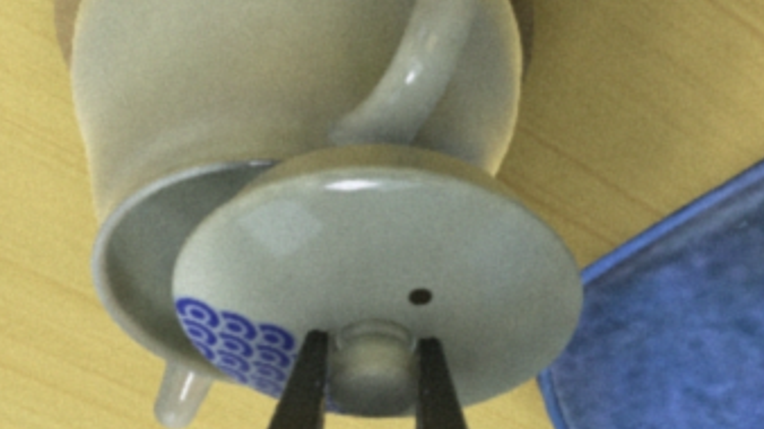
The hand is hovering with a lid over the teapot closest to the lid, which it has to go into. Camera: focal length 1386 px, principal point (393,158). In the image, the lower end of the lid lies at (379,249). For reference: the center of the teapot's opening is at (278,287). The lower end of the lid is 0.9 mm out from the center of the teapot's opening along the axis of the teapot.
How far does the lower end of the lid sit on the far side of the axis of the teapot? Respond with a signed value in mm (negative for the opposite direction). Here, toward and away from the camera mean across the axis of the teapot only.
-12.8
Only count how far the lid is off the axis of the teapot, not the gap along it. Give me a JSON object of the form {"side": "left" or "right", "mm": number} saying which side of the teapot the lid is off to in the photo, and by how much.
{"side": "right", "mm": 16.1}
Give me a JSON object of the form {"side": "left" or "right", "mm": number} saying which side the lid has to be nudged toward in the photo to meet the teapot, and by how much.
{"side": "left", "mm": 16.1}
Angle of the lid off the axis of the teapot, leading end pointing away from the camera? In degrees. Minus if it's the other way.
0
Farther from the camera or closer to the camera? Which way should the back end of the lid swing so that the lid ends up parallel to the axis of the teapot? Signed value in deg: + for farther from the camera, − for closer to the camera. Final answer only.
0
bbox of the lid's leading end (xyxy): [219, 139, 539, 342]
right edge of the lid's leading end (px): (538,259)
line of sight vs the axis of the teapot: 53°
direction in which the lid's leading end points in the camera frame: [0.02, -0.74, 0.68]
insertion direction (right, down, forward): [0.02, -0.73, 0.68]
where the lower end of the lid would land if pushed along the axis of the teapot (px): (379,244)
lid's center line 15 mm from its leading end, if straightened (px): (376,325)
